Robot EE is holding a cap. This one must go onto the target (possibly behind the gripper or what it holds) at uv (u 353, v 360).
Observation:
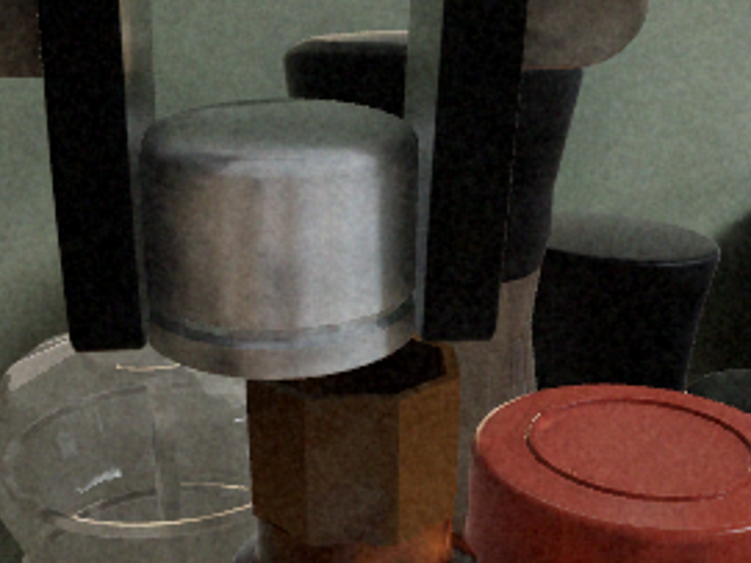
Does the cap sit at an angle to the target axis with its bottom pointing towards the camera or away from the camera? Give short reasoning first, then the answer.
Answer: If it were straight, the cap would be seen about 72° from end-on
It's seen about 65° from end-on
Its top leans 72 - 65 = 7° towards the camera, so its bottom points away from the camera
So: Away
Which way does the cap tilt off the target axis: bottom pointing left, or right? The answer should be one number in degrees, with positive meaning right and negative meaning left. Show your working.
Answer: Bottom at (279, 313)
20 mm back along its center line: (279, 126)
If it were straight, that would be at (277, 122)
The difference has a component of 2.9 px right
At about 10.22 px/mm, that's 2.9 / 10.22 = 0.3 mm
Its top leans asin(0.3 / 20) = 1° that way, so its bottom points left
So: -1
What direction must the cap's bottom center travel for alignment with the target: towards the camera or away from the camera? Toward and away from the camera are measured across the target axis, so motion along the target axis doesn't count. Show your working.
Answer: Bottom at (279, 313), target at (353, 360)
Gap along the axis ≈ 6.0 mm
Pushed straight on, it lands at (281, 366)
Its miss has a component of 4.9 px towards the camera
Scale that way ≈ 3.27 px/mm
Offset = 4.9 / 3.27 = 1.5 mm
So: Away
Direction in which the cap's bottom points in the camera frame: [-0.08, 0.84, 0.54]
